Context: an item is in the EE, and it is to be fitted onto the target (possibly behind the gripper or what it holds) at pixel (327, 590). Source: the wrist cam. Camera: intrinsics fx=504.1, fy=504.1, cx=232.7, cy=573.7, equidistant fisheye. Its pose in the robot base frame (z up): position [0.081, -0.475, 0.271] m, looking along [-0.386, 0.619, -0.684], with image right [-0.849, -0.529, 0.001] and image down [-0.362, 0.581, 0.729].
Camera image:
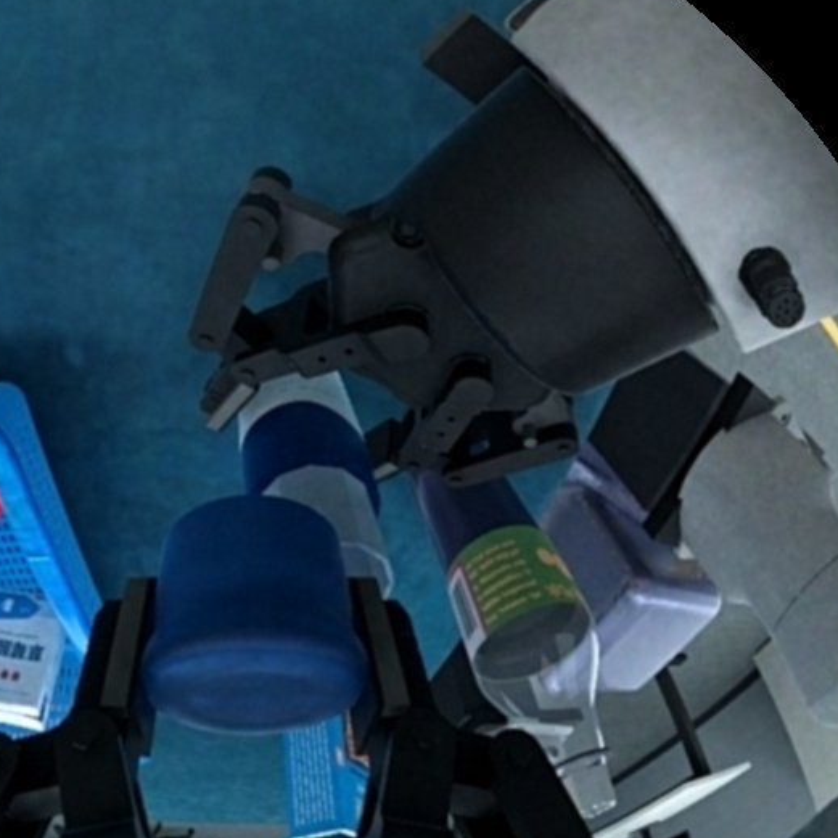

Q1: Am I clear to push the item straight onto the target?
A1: No. Swing the item's rear end 6° toward the viewer, pivoting on its leading end. Shift the item 19 mm to the right and 22 mm away from the viewer. Then guide it straight on.
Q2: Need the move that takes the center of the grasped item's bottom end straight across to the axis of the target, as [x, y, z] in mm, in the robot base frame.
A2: [-28.8, 3.6, 0.0]
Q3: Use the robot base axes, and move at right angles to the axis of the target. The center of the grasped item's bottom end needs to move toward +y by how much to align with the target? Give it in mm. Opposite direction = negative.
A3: 4
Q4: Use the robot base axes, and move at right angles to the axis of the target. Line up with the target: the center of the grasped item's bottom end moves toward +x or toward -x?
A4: -x
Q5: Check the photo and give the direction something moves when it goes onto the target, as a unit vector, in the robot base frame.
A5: [0.00, 0.00, -1.00]
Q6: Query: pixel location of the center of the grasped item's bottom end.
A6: [251, 559]
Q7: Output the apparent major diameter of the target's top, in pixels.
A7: 135
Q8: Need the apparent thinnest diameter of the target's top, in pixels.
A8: 88
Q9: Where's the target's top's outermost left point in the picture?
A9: [259, 597]
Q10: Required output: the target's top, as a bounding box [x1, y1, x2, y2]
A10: [259, 540, 394, 631]
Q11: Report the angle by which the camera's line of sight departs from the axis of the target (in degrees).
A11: 50
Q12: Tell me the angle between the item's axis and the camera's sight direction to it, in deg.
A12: 51
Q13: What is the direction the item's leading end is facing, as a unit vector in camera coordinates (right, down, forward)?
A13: [0.00, -0.80, 0.61]
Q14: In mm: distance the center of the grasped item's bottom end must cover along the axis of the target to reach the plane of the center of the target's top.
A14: 6 mm
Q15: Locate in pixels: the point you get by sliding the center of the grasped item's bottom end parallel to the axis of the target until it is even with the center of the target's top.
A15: [251, 543]
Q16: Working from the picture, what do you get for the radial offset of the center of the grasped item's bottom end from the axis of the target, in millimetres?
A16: 29
